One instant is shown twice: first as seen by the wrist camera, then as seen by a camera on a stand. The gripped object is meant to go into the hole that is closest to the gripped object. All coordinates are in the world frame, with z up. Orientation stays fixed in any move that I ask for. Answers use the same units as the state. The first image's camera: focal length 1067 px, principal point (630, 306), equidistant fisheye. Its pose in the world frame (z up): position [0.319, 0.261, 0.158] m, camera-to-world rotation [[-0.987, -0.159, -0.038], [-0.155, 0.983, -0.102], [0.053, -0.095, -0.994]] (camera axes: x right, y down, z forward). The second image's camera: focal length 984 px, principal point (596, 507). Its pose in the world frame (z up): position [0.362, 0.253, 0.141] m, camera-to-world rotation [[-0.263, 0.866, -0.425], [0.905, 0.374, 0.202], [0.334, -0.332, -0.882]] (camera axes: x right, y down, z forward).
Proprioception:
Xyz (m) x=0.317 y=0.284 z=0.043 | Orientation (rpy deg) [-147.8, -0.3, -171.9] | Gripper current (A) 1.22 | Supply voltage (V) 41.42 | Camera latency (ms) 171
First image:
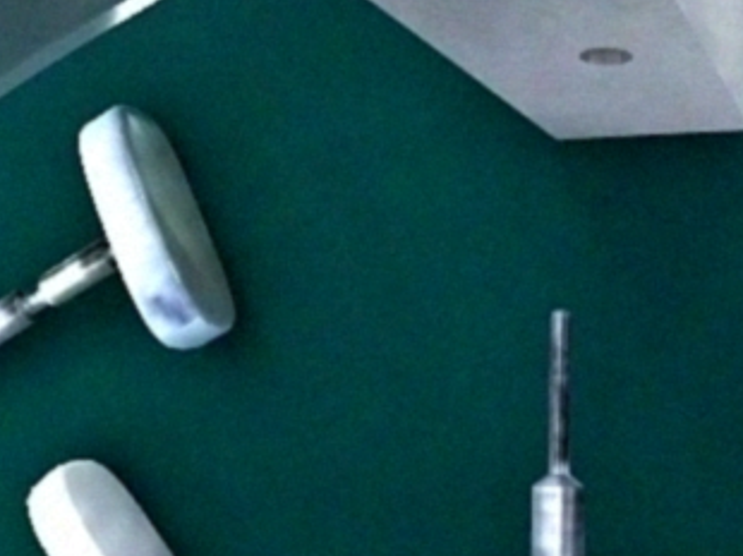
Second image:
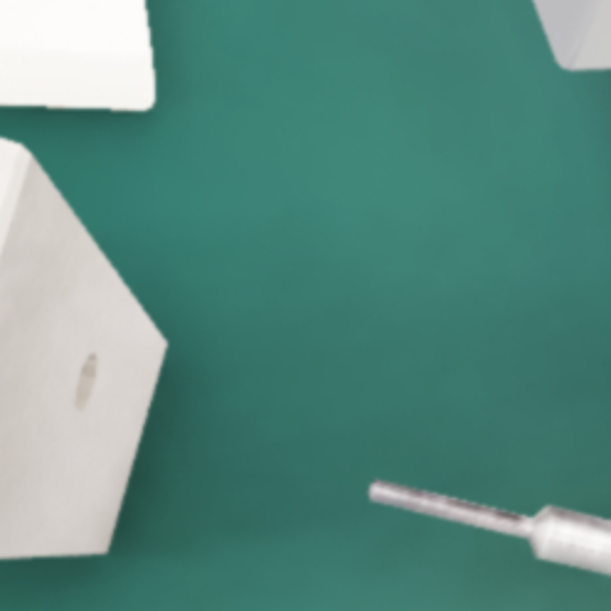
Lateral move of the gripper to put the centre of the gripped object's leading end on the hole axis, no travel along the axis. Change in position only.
x=-0.004 y=-0.001 z=-0.002
